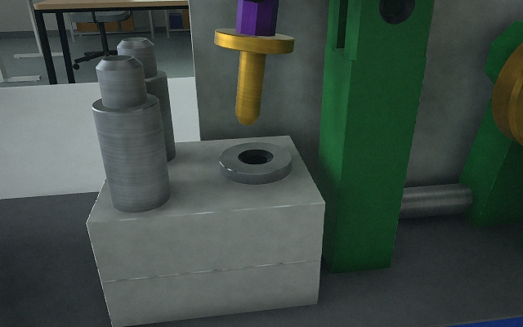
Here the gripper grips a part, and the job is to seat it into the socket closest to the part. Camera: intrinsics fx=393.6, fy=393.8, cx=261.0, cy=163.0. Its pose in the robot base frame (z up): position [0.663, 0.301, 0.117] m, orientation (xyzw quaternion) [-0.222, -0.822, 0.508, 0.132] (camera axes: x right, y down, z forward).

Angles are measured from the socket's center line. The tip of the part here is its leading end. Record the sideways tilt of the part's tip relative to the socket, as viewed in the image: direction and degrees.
Left, 7°

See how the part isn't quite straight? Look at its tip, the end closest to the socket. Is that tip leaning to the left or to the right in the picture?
Left

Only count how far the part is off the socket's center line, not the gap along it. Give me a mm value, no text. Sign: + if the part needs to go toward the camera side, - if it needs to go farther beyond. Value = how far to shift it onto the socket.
-5

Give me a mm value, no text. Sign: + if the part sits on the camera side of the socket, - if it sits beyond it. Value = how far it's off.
5

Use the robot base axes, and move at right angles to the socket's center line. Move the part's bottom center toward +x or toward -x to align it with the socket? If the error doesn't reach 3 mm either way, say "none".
-x

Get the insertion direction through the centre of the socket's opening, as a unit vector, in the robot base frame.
[0.00, 0.00, -1.00]

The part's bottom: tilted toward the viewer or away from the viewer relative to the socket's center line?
toward

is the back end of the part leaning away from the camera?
yes
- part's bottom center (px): [246, 122]
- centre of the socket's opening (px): [255, 156]
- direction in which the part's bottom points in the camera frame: [-0.11, 0.91, 0.39]
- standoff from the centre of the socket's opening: 15 mm
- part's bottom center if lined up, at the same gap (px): [255, 117]
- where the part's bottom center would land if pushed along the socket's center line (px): [247, 162]
